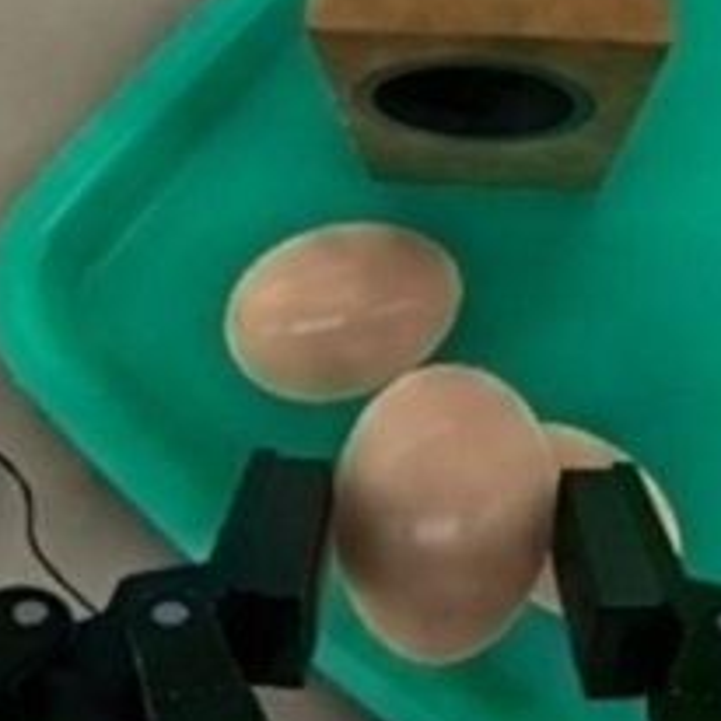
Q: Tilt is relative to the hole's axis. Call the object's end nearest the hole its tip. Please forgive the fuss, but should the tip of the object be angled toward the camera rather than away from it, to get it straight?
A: No
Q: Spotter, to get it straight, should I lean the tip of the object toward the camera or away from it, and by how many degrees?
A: Away from the camera, 6°
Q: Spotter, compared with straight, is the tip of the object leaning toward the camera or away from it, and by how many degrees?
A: Toward the camera, 6°
